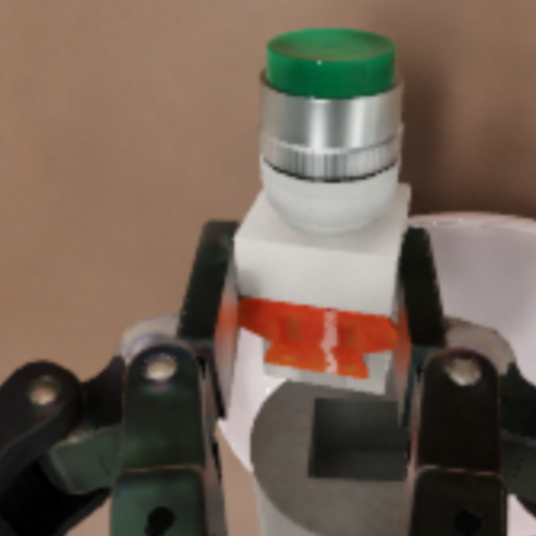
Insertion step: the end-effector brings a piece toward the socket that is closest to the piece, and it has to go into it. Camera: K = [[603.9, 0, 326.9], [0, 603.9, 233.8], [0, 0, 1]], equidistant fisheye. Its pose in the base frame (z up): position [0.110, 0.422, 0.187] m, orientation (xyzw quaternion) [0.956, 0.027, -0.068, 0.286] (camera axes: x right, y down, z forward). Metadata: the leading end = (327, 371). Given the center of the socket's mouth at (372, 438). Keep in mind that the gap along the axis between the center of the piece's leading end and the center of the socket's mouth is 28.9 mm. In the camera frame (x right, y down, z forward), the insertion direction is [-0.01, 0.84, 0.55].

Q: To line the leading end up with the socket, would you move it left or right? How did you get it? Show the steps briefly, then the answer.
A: Leading end at (327, 371), socket at (372, 438)
Gap along the axis ≈ 28.9 mm
Pushed straight in, it lands at (325, 440)
Its miss has a component of 46.3 px left
Scale that way ≈ 3.51 px/mm
Offset = 46.3 / 3.51 = 13.2 mm
Final answer: right

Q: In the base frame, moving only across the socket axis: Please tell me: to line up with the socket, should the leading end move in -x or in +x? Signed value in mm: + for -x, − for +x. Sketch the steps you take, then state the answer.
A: Move right ≈ 13.2 mm, along [1.00, 0.00, -0.07]
Move away from the camera ≈ 1.5 mm, along [-0.07, 0.00, -1.00]
x: 13.2 × 1.0 + 1.5 × -0.07 = 13.1 mm
Final answer: -13.1

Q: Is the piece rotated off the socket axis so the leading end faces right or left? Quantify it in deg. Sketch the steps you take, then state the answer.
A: Leading end at (327, 371)
50 mm back along its center line: (329, 198)
If it were straight, that would be at (330, 197)
The difference has a component of 0.6 px left
At about 4.97 px/mm, that's 0.6 / 4.97 = 0.1 mm
Its tail end leans asin(0.1 / 50) = 0° that way
Final answer: 0°

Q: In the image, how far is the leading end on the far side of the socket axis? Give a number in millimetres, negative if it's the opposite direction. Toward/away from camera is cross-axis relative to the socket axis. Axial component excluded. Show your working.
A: Leading end at (327, 371), socket at (372, 438)
Gap along the axis ≈ 28.9 mm
Pushed straight in, it lands at (325, 440)
Its miss has a component of 4.2 px towards the camera
Scale that way ≈ 2.74 px/mm
Offset = 4.2 / 2.74 = 1.5 mm
Final answer: -1.5

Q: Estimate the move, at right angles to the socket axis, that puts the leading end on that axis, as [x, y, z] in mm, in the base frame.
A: [13.0, 0.0, -2.5]

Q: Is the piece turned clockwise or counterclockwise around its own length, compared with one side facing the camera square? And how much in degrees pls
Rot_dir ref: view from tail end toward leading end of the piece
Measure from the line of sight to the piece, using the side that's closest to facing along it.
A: clockwise, 11°

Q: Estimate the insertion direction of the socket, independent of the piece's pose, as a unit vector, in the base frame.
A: [0.00, -1.00, 0.00]

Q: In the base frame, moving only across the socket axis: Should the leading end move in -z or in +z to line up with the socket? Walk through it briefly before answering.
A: Move right ≈ 13.2 mm, along [1.00, 0.00, -0.07]
Move away from the camera ≈ 1.5 mm, along [-0.07, 0.00, -1.00]
z: 13.2 × -0.07 + 1.5 × -1.0 = -2.4 mm
Final answer: -z

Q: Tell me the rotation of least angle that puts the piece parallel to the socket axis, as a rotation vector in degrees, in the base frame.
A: [-1, 0, 0]

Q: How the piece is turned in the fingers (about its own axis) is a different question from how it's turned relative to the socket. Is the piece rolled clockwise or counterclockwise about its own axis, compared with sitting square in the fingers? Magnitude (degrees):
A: clockwise, 11°

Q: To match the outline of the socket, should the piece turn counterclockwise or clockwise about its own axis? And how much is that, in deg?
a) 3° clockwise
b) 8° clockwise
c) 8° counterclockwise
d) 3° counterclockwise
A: c

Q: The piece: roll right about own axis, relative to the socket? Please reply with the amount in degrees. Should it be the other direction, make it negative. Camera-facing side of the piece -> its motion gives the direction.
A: -8

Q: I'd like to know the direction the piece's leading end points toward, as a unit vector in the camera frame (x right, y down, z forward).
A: [-0.01, 0.83, 0.56]

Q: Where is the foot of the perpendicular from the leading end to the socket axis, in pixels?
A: (379, 369)
